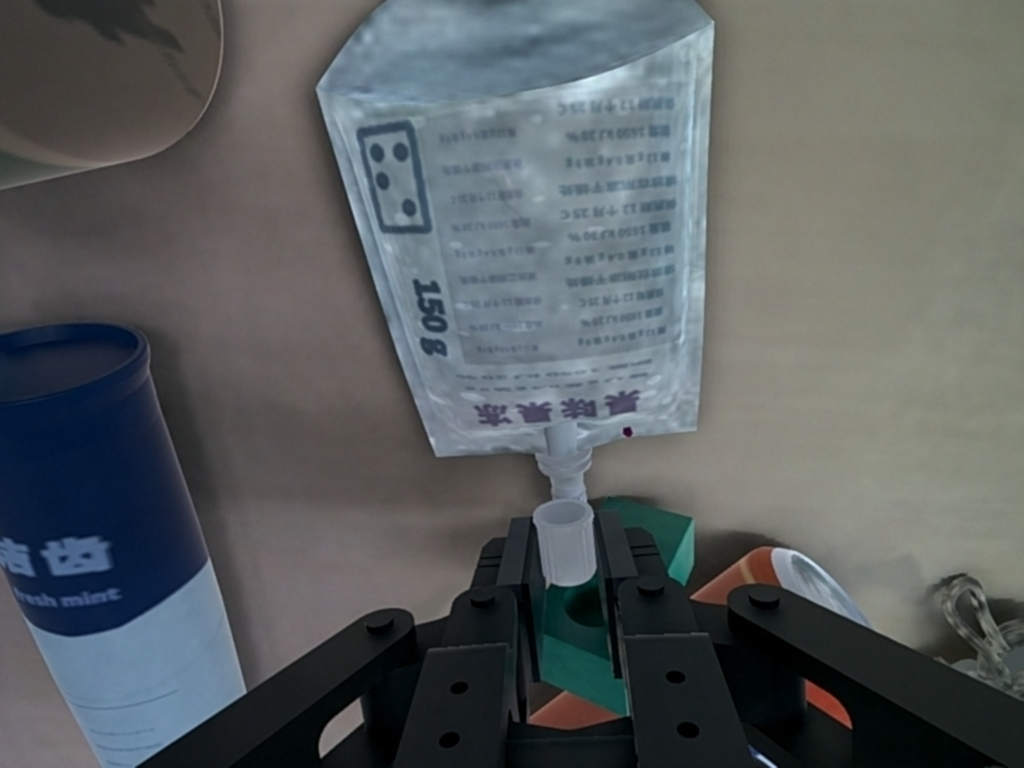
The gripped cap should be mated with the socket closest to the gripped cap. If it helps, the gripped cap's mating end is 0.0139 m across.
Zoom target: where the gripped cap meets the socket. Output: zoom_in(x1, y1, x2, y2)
zoom_in(510, 480, 690, 660)
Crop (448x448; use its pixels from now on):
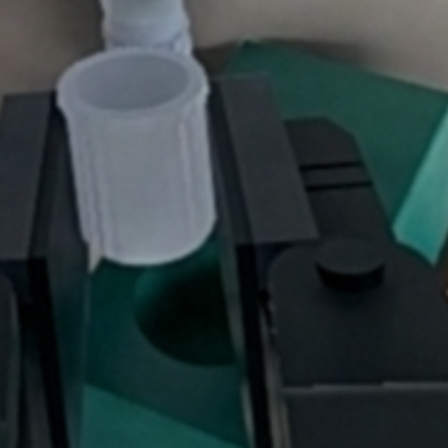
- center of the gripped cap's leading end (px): (148,231)
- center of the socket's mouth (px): (209,301)
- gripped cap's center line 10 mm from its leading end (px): (138,144)
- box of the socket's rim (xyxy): [132, 241, 288, 366]
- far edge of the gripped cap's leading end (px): (144,193)
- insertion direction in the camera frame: [0.14, 0.87, 0.47]
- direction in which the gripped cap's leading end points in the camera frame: [0.12, 0.96, 0.25]
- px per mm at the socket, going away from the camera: 7.6
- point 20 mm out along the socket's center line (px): (194,160)
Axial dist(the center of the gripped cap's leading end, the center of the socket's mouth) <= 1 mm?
no
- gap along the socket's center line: 1.10 cm
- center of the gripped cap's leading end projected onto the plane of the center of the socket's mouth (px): (157,306)
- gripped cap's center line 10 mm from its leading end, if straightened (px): (138,158)
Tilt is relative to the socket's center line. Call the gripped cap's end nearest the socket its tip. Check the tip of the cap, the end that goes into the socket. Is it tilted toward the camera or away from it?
Toward the camera
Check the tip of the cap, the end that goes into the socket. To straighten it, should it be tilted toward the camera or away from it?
Away from it
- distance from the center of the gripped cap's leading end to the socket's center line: 0.55 cm
